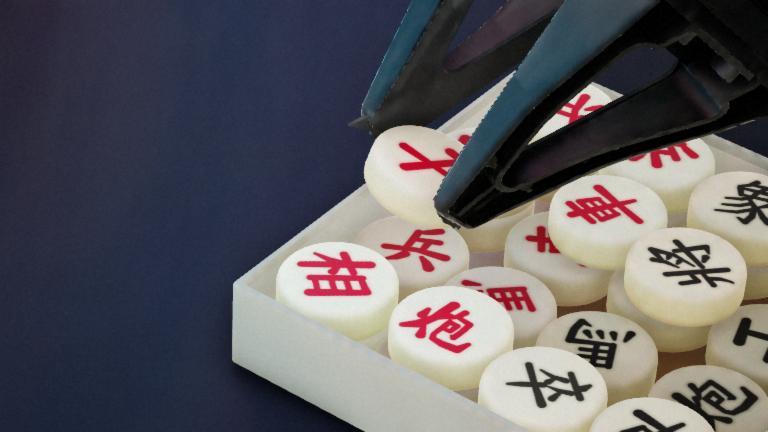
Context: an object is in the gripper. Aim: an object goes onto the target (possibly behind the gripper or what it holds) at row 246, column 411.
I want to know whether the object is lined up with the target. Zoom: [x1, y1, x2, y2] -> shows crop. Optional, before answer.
[270, 100, 530, 360]
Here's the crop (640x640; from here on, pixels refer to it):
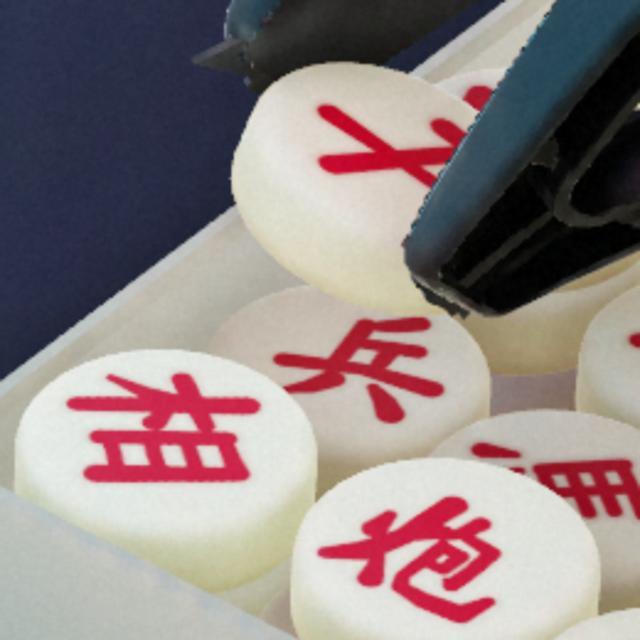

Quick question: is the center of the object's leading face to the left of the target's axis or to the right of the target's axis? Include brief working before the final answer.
Bottom at x=365, y=226, target at x=347, y=361
Gap along the axis ≈ 17.2 mm
Pushed straight on, it lands at x=355, y=378
Its miss has a component of 9.5 px right
Scale that way ≈ 10.95 px/mm
Offset = 9.5 / 10.95 = 0.9 mm
=> Right

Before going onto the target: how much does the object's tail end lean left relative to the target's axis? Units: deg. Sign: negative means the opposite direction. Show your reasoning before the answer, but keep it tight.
Bottom at x=365, y=226
10 mm back along its center line: x=402, y=141
If it were straight, that would be at x=370, y=135
The difference has a component of 32.0 px right
At about 11.28 px/mm, that's 32.0 / 11.28 = 2.8 mm
Its tail end leans asin(2.8 / 10) = 16° that way, so its bottom points left
=> -16

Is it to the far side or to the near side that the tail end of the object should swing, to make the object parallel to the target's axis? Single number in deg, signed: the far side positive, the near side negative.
0

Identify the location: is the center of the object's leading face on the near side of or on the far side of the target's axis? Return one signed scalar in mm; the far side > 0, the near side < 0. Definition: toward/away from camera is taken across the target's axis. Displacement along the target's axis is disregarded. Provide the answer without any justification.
-2.5
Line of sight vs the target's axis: 53°
